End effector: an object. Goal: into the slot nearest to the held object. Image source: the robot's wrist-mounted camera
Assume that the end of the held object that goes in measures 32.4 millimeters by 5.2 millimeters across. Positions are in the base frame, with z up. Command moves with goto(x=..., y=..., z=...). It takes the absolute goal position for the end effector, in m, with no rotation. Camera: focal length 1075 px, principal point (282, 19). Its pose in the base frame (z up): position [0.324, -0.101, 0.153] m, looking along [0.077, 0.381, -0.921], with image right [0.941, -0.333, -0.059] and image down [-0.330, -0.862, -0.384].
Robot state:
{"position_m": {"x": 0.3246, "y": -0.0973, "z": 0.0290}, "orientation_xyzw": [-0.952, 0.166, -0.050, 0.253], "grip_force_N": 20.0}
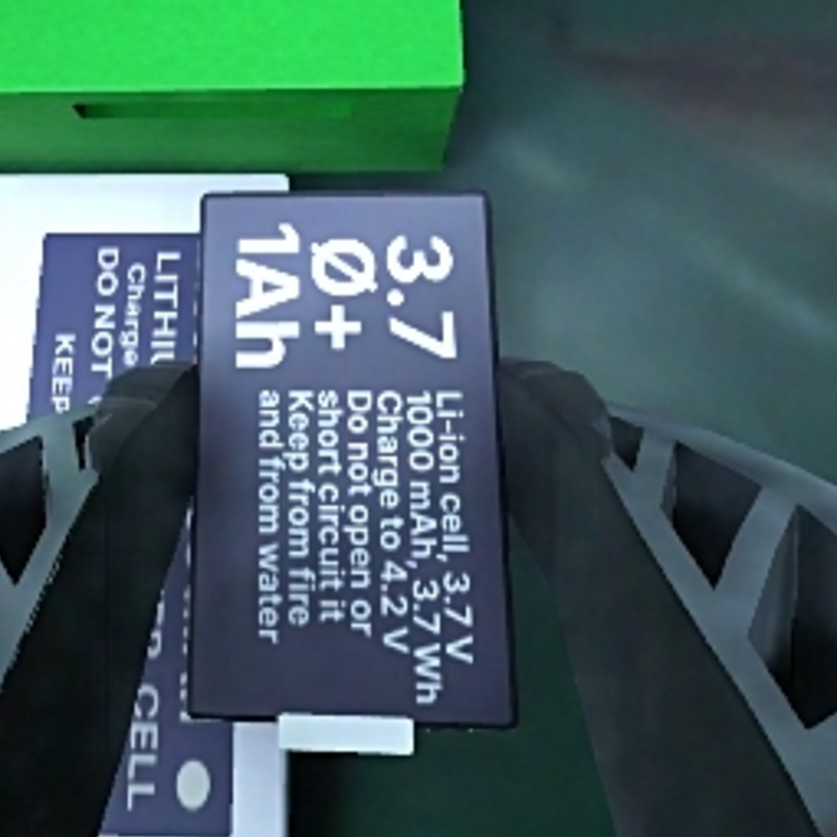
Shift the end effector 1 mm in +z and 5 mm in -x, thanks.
goto(x=0.3196, y=-0.0973, z=0.0300)
